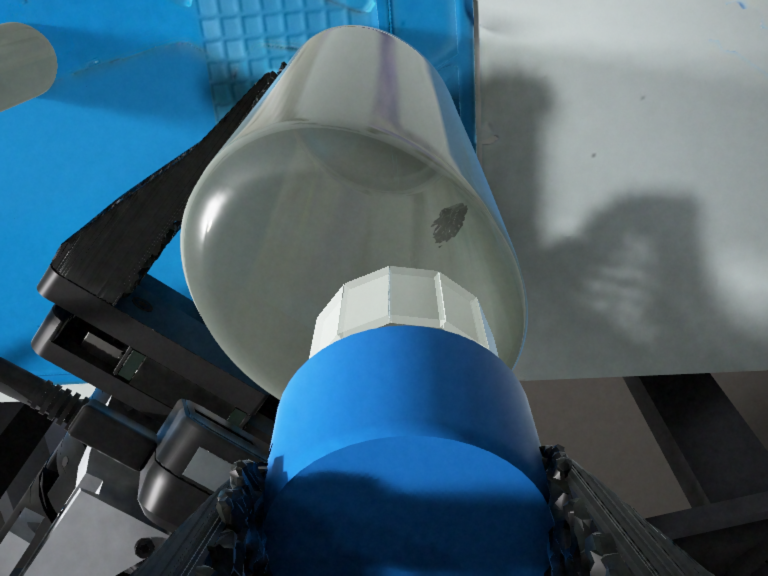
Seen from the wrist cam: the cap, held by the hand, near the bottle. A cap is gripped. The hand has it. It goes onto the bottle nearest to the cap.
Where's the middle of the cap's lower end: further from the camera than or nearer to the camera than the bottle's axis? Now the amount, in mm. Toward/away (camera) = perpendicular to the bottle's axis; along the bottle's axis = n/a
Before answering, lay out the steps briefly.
Leading end at (403, 434), bottle at (404, 405)
Gap along the axis ≈ 7.3 mm
Pushed straight on, it lands at (402, 405)
Its miss has a component of 0.3 px further from the camera
Scale that way ≈ 5.26 px/mm
Offset = 0.3 / 5.26 = 0.1 mm
Answer: 0.1 mm further
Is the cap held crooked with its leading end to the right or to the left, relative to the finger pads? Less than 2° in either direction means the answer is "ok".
ok
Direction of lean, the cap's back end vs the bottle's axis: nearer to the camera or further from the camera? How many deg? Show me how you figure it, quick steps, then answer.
If it were straight, the cap would be seen about 37° from end-on
It's seen about 40° from end-on
Its back end leans 40 - 37 = 3° further from the camera, so its leading end points nearer to the camera
Answer: 3° further
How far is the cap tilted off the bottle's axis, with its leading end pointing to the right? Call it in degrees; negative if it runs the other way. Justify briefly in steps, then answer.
Leading end at (403, 434)
20 mm back along its center line: (408, 539)
If it were straight, that would be at (406, 532)
The difference has a component of 1.6 px to the right
At about 8.01 px/mm, that's 1.6 / 8.01 = 0.2 mm
Its back end leans asin(0.2 / 20) = 1° that way, so its leading end points to the left
Answer: -1
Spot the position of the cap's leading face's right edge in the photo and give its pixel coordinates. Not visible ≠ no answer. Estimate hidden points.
(532, 429)
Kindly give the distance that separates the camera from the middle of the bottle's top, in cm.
11.7 cm
